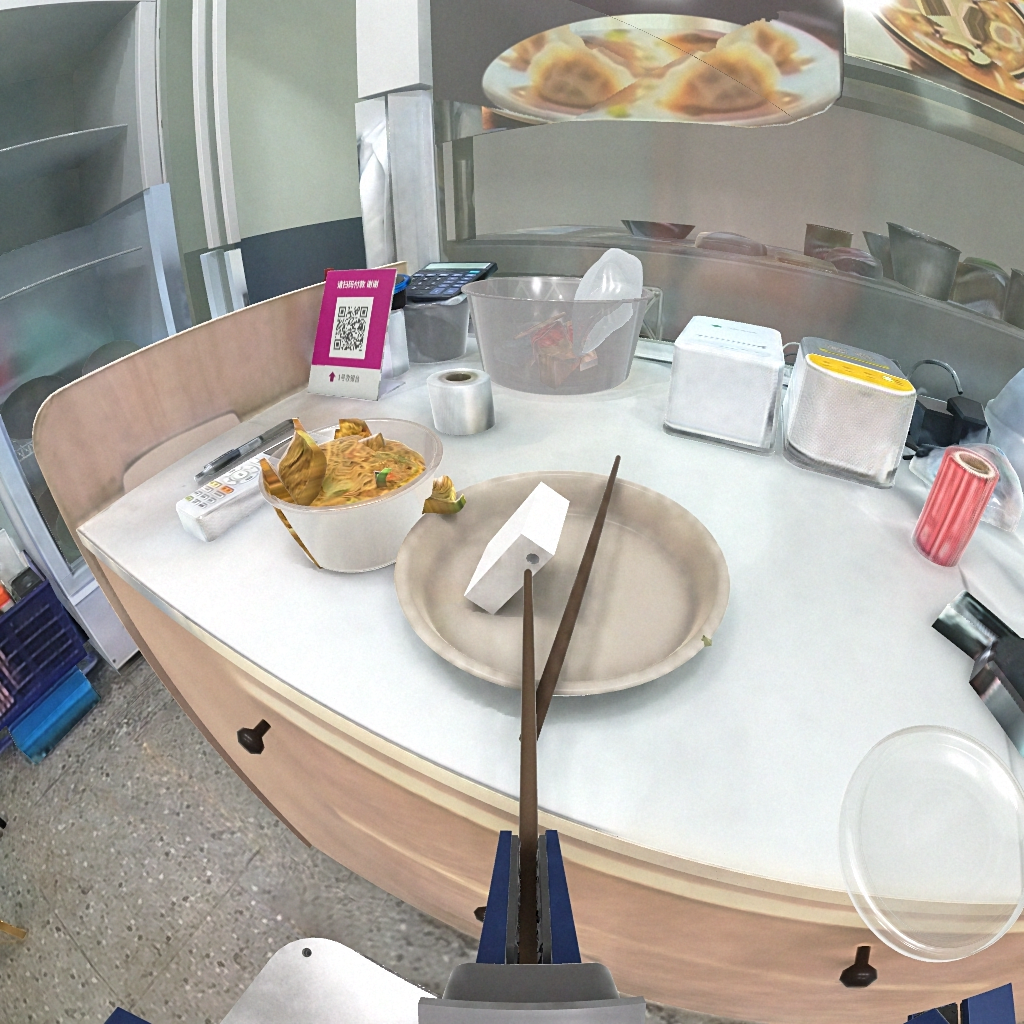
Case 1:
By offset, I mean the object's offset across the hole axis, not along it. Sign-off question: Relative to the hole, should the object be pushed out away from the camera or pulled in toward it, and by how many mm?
Out away from the camera, 3 mm

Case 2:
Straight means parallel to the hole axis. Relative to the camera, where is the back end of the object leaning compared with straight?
Away from the camera

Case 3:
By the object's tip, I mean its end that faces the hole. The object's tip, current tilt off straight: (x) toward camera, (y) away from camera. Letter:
x

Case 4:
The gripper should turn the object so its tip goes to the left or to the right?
So the tip goes to the right.
